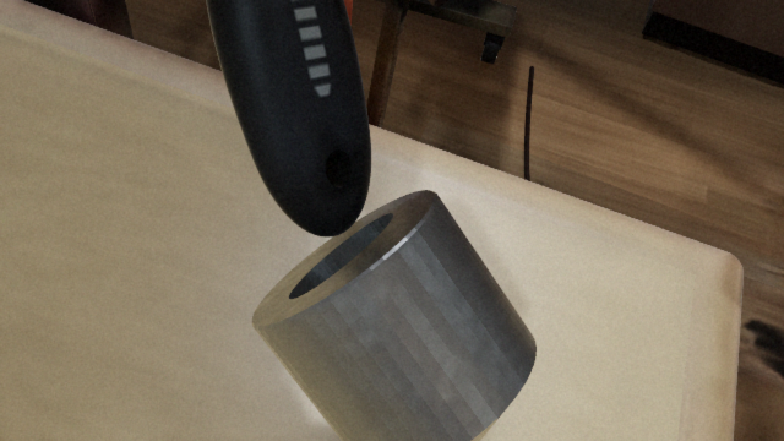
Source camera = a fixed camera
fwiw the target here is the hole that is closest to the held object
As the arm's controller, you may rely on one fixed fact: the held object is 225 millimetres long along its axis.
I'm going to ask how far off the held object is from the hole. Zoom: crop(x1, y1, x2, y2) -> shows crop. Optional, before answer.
crop(60, 0, 490, 430)
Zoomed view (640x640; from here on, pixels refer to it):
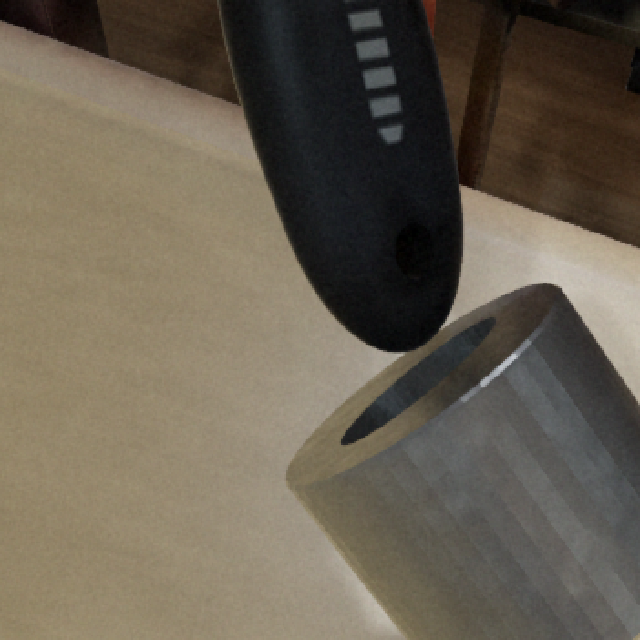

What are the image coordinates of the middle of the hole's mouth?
(420, 378)

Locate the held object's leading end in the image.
(411, 350)

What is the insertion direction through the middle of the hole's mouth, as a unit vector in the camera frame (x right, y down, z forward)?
[0.56, 0.80, 0.21]

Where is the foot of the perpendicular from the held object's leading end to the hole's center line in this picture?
(411, 366)

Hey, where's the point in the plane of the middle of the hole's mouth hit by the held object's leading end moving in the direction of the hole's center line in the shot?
(420, 362)

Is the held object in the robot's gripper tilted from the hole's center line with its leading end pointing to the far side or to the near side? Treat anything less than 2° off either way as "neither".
neither

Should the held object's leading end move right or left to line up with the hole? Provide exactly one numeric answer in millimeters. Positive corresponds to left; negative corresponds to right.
1

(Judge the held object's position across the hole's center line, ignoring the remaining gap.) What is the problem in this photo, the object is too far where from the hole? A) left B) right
B

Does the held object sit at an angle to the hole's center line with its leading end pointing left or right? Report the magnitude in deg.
left, 20.9°

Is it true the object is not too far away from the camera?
No
